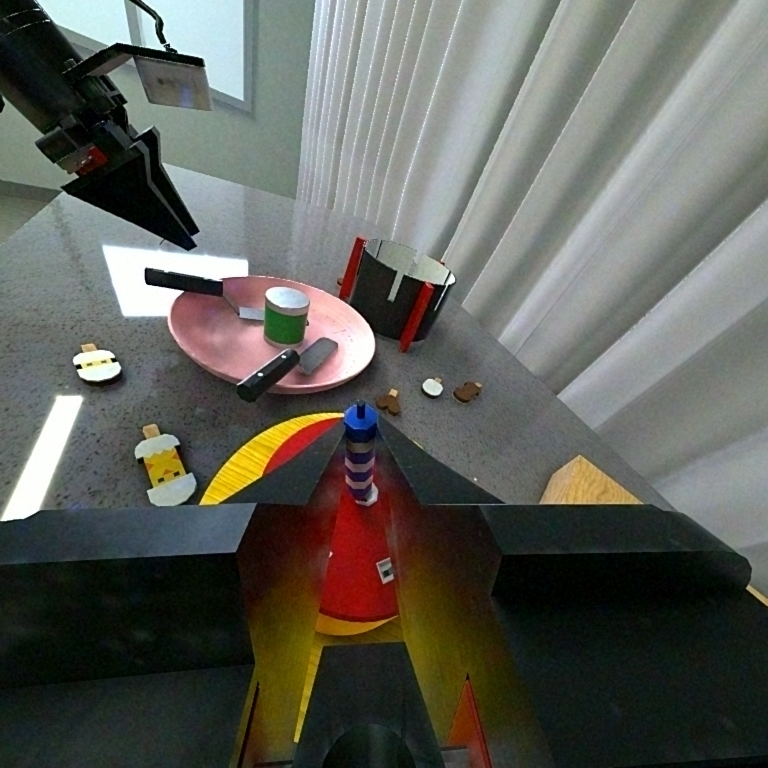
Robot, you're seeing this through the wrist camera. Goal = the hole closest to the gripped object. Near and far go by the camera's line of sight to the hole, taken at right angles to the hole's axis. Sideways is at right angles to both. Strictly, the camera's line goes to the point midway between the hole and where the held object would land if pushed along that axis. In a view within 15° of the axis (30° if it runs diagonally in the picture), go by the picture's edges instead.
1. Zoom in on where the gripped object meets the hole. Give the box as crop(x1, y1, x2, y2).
crop(320, 440, 420, 540)
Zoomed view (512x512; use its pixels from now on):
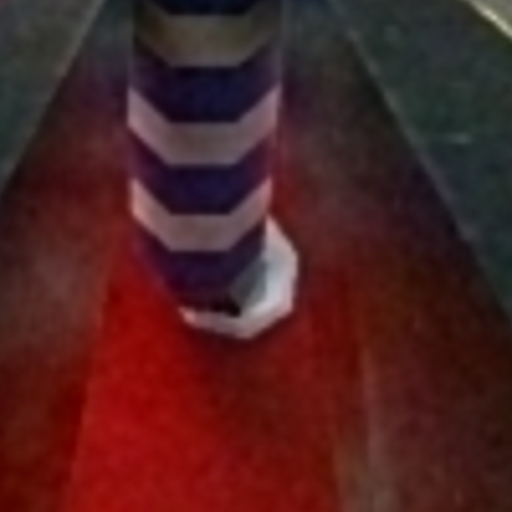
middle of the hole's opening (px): (229, 265)
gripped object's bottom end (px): (198, 284)
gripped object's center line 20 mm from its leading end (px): (201, 180)
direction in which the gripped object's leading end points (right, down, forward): [-0.07, 0.74, 0.67]
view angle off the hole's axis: 31 deg
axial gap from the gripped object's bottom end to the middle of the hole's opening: 1.7 mm
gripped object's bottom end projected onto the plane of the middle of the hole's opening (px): (194, 292)
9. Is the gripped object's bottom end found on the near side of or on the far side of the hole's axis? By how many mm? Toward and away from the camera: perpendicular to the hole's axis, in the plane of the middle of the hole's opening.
4.6 mm to the near side
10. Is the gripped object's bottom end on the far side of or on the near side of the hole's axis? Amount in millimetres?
4.6 mm to the near side
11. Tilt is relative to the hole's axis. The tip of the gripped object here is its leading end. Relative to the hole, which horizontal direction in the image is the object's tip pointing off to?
Right
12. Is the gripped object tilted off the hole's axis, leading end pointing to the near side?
no
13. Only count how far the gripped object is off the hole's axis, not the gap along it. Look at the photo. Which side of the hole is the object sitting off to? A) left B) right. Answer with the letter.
A
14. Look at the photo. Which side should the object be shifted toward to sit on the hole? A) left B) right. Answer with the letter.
B
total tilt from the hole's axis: 14 deg
